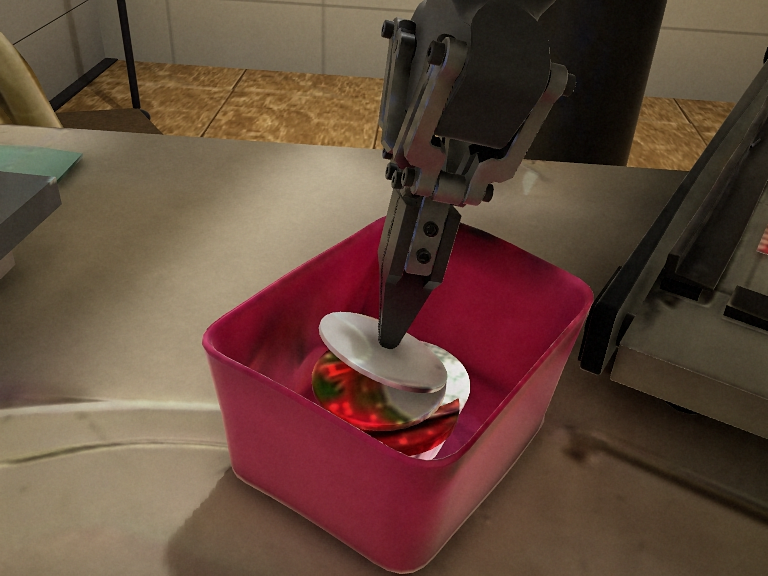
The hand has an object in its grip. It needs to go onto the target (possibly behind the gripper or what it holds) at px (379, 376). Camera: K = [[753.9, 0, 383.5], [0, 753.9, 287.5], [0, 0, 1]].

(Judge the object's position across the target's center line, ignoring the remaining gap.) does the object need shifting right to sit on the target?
no
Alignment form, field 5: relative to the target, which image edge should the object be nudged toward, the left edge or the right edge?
Left edge
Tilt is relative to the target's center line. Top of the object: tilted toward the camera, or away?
Away
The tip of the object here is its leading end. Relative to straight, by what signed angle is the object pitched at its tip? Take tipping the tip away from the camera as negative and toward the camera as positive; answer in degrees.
+15°
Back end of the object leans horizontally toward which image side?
Right
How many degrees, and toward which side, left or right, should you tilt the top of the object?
21 degrees, left
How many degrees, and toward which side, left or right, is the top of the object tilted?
21 degrees, right
